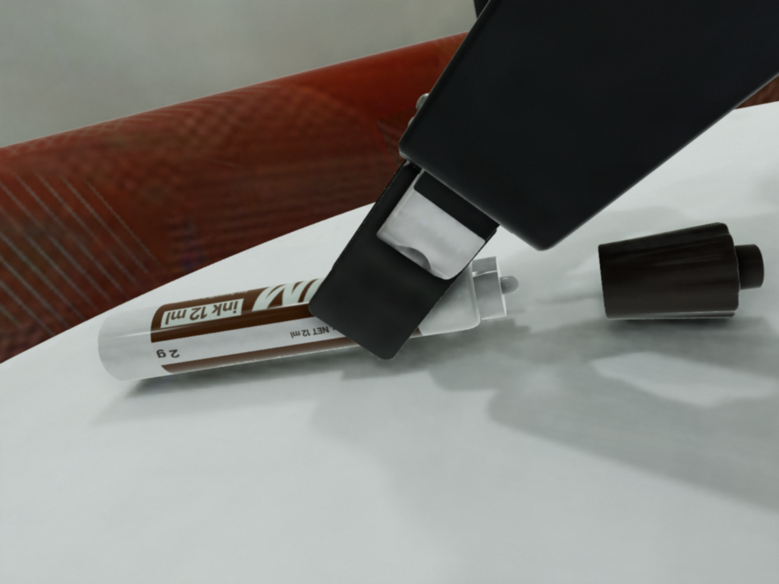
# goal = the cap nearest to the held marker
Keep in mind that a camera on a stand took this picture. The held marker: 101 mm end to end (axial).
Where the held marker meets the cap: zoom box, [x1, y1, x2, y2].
[370, 110, 660, 400]
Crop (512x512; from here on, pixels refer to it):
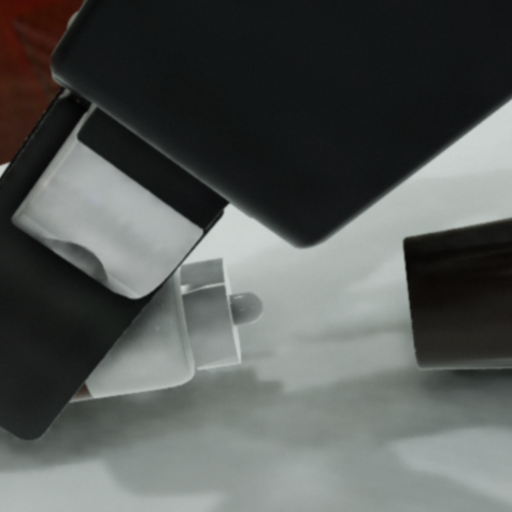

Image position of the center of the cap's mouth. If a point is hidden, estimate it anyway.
(410, 303)

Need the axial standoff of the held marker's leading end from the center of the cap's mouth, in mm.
16.9 mm

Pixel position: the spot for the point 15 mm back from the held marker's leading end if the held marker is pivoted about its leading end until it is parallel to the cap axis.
(145, 317)

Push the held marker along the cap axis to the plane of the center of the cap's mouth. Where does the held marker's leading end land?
(408, 289)

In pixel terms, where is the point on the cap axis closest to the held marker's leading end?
(266, 318)

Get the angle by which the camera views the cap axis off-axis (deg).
89 degrees

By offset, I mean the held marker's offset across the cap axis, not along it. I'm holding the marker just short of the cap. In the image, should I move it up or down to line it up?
down

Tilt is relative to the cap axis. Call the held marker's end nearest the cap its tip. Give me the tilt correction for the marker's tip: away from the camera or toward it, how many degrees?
Toward the camera, 6°

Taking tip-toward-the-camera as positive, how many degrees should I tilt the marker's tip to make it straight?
6 degrees

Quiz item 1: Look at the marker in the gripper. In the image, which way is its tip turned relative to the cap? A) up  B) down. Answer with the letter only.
A

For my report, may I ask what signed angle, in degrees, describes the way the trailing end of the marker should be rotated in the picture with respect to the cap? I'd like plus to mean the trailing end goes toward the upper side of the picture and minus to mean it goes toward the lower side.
+3°

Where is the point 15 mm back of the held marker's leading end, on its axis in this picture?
(144, 324)

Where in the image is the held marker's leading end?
(263, 305)

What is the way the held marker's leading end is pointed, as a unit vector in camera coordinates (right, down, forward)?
[0.96, -0.16, -0.23]
